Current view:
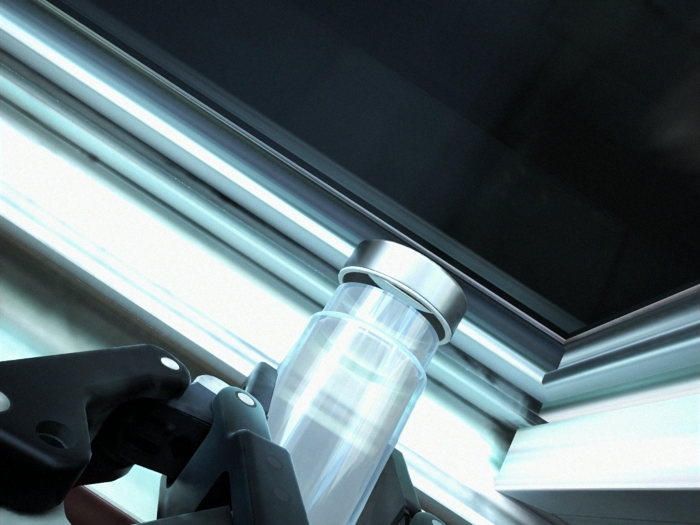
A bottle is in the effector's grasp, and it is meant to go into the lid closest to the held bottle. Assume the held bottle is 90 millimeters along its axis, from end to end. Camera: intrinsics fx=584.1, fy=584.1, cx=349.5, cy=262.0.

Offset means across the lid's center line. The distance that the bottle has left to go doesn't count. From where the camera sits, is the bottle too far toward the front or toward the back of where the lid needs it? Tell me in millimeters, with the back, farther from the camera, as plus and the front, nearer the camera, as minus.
-5.1 mm
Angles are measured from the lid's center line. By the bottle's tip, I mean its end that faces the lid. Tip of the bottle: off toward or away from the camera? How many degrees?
Away, 5°
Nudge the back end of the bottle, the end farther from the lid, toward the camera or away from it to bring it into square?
Away from it
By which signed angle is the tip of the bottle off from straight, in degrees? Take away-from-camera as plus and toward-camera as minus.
+5°
